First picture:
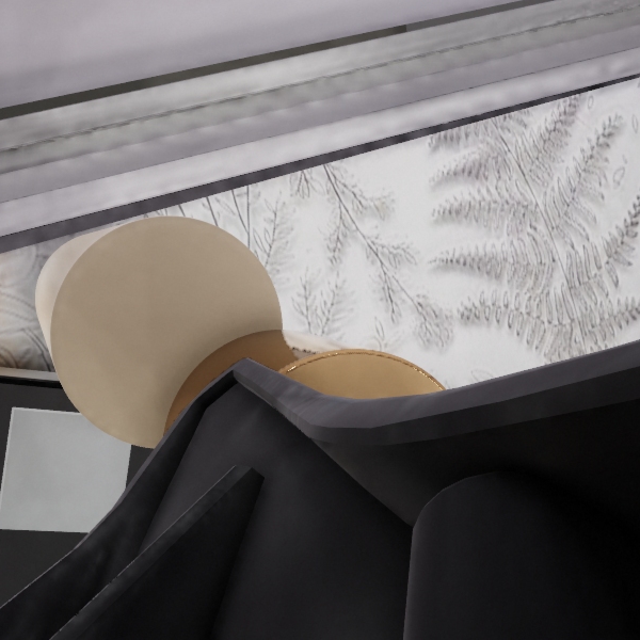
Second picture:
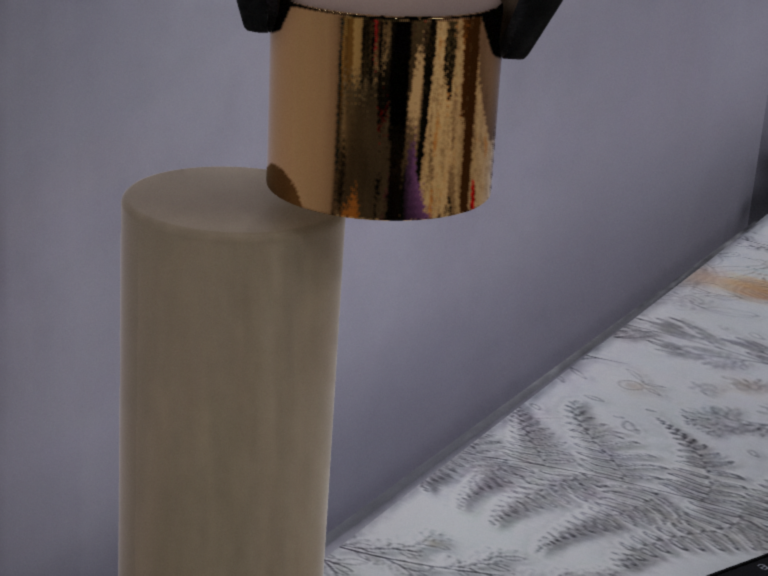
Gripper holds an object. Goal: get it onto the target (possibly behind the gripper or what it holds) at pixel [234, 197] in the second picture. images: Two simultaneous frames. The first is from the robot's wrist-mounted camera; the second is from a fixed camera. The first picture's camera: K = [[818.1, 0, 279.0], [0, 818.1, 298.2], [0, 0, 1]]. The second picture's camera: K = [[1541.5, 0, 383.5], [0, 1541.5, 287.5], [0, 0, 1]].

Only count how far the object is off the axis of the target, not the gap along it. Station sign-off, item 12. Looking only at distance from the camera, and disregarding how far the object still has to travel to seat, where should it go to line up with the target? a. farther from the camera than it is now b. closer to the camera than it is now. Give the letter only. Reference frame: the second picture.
a

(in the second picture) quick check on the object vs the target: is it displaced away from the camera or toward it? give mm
toward the camera, 3 mm

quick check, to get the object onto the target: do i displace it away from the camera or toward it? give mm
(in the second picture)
away from the camera, 3 mm

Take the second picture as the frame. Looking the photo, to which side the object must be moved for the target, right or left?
Left

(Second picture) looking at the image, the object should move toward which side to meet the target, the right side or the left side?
the left side

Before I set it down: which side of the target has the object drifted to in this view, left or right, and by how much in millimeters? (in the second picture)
Right, 27 millimeters
